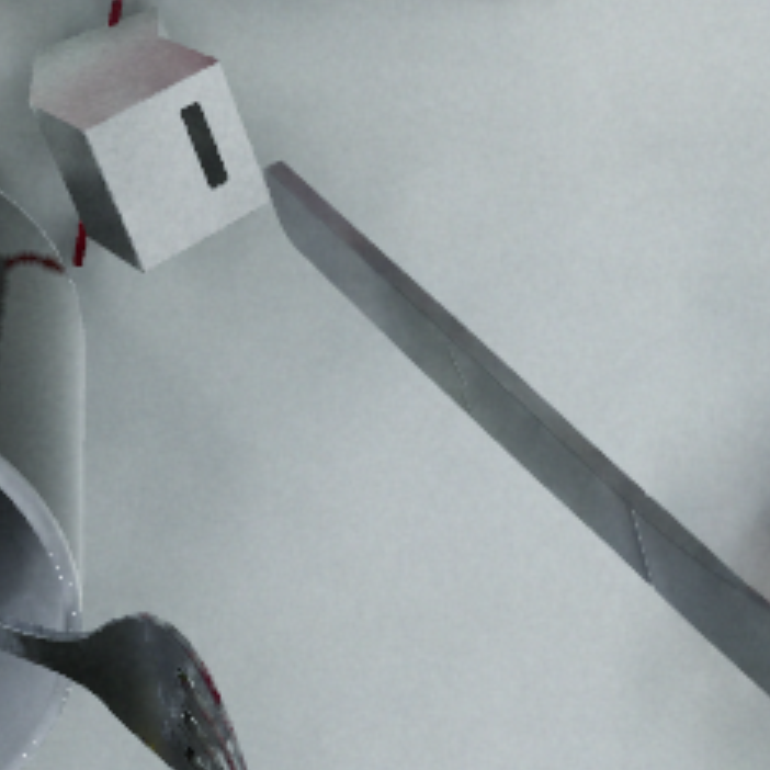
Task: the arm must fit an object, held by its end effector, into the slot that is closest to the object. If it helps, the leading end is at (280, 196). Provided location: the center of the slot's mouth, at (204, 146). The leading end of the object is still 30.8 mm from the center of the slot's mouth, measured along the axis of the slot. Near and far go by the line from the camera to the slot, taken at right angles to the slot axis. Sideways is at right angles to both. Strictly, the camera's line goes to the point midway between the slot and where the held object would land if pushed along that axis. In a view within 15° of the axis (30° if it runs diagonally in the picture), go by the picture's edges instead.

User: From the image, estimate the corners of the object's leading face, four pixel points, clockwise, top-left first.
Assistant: (259, 167), (277, 159), (300, 225), (283, 233)

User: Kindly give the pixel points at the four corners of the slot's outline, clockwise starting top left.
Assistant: (178, 110), (198, 99), (230, 180), (210, 191)

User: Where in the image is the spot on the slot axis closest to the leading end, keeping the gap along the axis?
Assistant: (289, 187)

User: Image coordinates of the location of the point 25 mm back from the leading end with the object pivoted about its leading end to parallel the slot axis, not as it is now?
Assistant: (360, 236)

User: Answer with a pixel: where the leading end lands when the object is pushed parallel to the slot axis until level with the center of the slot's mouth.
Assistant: (195, 154)

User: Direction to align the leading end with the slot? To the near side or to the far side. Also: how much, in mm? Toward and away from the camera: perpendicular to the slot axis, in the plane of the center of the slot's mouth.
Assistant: 0.9 mm to the far side

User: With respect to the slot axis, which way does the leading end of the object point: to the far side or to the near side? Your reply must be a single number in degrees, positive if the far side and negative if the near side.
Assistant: 5

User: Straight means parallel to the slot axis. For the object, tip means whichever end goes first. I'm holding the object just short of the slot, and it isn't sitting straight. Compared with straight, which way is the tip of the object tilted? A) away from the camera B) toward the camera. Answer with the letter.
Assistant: A

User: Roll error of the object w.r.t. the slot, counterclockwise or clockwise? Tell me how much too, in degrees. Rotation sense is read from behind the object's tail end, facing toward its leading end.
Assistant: 1° clockwise

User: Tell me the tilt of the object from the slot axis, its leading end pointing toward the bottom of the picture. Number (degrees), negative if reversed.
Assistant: -7

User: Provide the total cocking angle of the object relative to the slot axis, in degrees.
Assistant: 9
